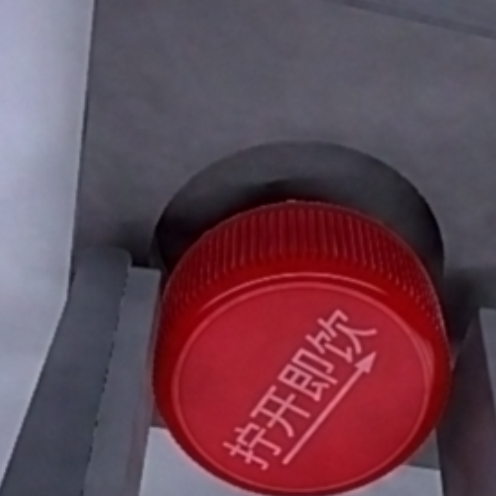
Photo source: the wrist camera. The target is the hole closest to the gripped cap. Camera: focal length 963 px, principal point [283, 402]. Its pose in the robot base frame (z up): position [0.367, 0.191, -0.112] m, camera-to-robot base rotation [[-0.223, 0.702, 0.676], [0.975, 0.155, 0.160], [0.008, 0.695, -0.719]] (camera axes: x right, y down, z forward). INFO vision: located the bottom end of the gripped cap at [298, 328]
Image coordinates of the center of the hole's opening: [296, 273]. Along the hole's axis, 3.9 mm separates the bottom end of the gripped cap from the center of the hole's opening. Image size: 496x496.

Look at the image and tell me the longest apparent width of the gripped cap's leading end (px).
276 px

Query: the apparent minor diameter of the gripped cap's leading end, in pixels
237 px

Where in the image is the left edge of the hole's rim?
[150, 278]

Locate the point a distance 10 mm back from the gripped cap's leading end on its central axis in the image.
[300, 380]

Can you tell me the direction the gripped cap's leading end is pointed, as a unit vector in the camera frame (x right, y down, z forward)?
[-0.01, -0.58, 0.81]

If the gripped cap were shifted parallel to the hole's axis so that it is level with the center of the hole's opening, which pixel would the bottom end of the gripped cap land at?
[297, 305]

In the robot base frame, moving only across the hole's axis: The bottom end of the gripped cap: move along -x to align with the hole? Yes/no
yes

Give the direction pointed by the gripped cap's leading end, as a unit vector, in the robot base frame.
[0.14, 0.03, -0.99]

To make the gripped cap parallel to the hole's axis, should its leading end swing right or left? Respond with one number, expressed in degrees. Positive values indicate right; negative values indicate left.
1

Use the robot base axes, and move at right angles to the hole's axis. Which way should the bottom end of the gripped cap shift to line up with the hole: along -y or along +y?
-y

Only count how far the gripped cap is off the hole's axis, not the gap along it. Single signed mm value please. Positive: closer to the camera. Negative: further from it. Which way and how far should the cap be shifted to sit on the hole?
4.4

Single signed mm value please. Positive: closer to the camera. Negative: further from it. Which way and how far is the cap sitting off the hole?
-4.4

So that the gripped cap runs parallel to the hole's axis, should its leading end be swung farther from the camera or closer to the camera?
closer

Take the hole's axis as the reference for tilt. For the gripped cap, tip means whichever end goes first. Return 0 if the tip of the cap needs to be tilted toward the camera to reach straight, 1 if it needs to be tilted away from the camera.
0

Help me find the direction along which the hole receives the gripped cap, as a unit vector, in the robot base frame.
[0.00, 0.00, -1.00]
